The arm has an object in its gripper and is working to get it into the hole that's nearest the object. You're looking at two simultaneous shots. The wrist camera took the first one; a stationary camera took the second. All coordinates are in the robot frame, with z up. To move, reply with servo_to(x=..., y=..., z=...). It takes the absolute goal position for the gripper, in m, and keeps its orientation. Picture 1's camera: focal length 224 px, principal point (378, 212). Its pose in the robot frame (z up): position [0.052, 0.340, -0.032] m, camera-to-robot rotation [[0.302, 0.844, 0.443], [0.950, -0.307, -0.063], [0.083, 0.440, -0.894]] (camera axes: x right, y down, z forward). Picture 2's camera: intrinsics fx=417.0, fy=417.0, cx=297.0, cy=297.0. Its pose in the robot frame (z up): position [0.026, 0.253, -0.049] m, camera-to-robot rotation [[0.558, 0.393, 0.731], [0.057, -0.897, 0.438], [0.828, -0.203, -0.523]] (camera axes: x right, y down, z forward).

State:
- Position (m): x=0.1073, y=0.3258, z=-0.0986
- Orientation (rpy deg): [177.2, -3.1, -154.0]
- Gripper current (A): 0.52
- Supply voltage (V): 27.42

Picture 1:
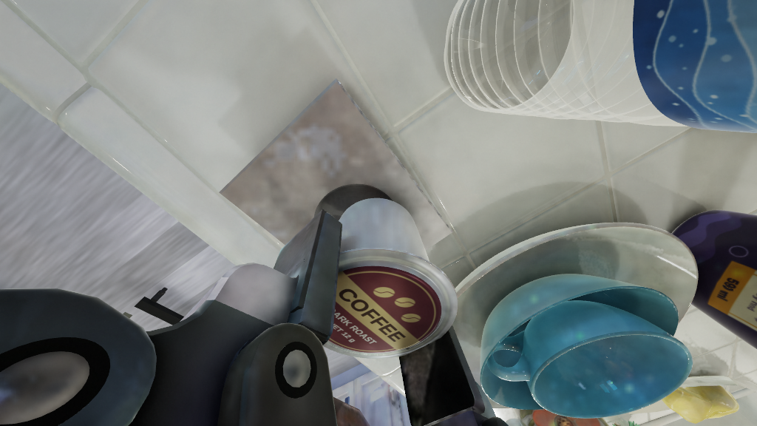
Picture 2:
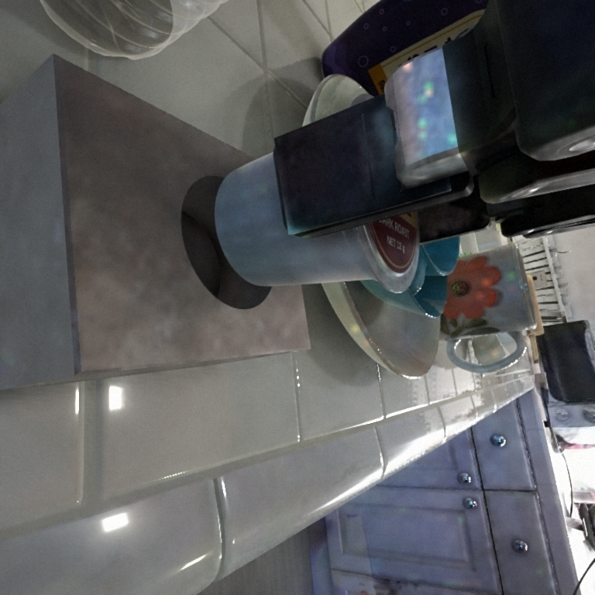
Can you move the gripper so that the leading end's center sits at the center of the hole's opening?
servo_to(x=0.1017, y=0.3180, z=-0.1007)
